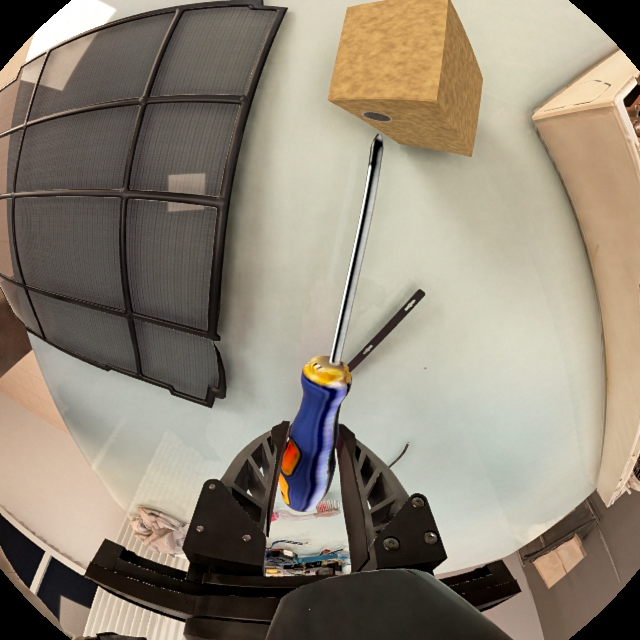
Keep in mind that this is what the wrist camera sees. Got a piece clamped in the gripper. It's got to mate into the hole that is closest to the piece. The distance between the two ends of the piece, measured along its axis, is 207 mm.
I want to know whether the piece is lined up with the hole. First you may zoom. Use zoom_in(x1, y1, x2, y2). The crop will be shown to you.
zoom_in(340, 90, 440, 190)
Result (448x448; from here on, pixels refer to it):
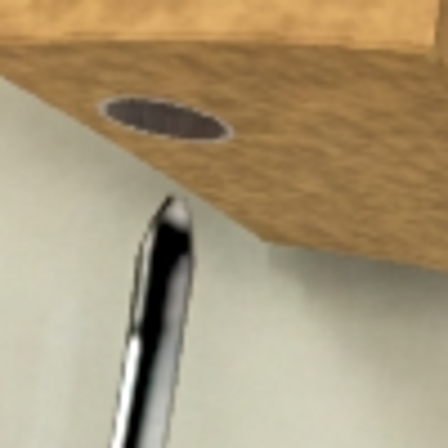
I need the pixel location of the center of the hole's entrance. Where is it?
(166, 120)
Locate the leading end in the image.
(176, 197)
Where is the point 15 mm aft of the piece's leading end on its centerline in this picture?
(148, 353)
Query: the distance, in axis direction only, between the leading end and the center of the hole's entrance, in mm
7 mm
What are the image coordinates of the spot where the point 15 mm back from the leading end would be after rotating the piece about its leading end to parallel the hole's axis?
(146, 356)
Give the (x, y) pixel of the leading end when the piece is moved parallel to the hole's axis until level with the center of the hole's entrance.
(190, 124)
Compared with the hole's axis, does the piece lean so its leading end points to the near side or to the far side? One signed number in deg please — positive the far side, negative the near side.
6.6
